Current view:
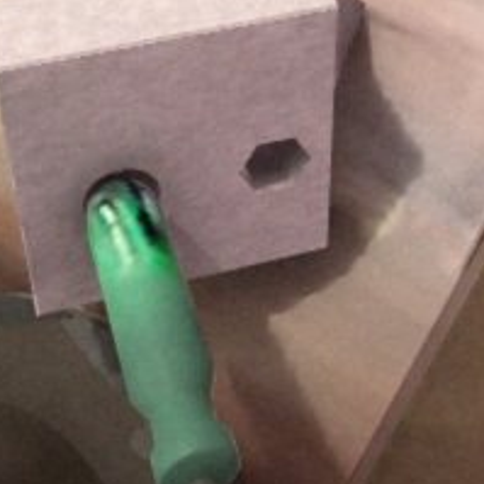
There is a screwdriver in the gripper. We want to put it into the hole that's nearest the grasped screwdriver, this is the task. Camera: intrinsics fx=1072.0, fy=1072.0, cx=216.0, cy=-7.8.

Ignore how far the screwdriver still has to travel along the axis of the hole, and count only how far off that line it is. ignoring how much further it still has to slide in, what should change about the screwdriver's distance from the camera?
make it farther
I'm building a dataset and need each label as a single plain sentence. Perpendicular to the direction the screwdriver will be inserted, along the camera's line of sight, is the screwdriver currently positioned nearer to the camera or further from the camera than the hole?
It is positioned nearer to the camera.
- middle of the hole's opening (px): [122, 199]
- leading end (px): [118, 198]
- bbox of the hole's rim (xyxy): [82, 168, 161, 228]
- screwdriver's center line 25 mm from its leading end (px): [145, 287]
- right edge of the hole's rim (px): [160, 187]
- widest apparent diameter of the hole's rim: 81 px
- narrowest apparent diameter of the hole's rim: 57 px
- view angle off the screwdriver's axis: 44°
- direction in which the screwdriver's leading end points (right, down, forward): [-0.28, -0.52, 0.81]
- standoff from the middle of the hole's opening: 2 mm
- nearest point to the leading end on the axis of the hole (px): [124, 207]
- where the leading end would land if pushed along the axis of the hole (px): [116, 190]
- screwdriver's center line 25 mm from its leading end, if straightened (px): [144, 288]
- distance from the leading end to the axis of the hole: 3 mm
